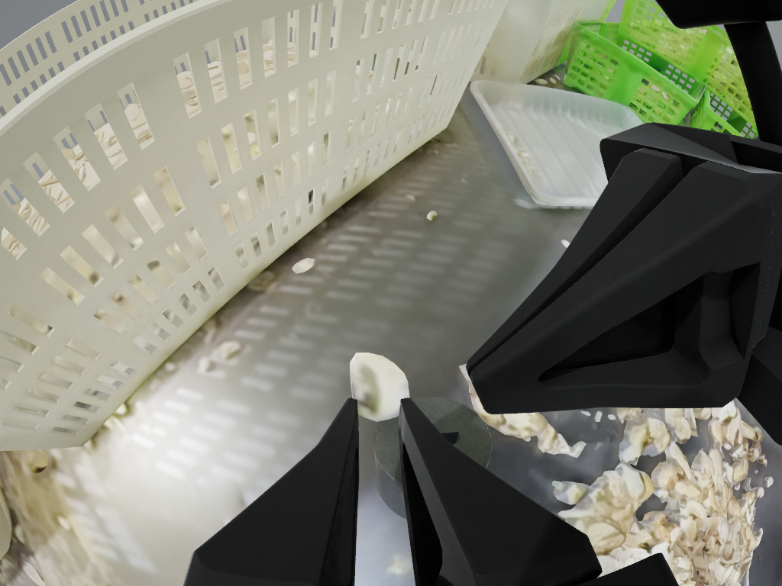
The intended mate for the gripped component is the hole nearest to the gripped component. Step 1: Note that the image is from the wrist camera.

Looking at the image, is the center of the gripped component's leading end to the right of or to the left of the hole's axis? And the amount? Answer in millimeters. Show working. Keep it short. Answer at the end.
Leading end at (385, 419), hole at (433, 440)
Gap along the axis ≈ 29.6 mm
Pushed straight in, it lands at (386, 463)
Its miss has a component of 45.4 px left
Scale that way ≈ 2.49 px/mm
Offset = 45.4 / 2.49 = 18.2 mm
Answer: 18.2 mm left
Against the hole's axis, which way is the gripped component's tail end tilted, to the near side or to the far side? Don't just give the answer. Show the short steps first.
Leading end at (385, 419)
30 mm back along its center line: (370, 356)
If it were straight, that would be at (383, 353)
The difference has a component of 3.3 px to the near side
At about 2.49 px/mm, that's 3.3 / 2.49 = 1.3 mm
Its tail end leans asin(1.3 / 30) = 2° that way, so its leading end points to the far side
Answer: near side
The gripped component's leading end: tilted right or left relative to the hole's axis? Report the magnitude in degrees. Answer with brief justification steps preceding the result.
Leading end at (385, 419)
30 mm back along its center line: (370, 356)
If it were straight, that would be at (383, 353)
The difference has a component of 12.3 px left
At about 3.63 px/mm, that's 12.3 / 3.63 = 3.4 mm
Its tail end leans asin(3.4 / 30) = 7° that way, so its leading end points right
Answer: 7° right
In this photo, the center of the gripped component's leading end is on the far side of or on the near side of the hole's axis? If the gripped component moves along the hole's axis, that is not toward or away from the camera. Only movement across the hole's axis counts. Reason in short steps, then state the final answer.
Leading end at (385, 419), hole at (433, 440)
Gap along the axis ≈ 29.6 mm
Pushed straight in, it lands at (386, 463)
Its miss has a component of 25.3 px to the near side
Scale that way ≈ 2.05 px/mm
Offset = 25.3 / 2.05 = 12.3 mm
Answer: near side
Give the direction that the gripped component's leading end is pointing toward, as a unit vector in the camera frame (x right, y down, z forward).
[0.12, 0.82, 0.57]
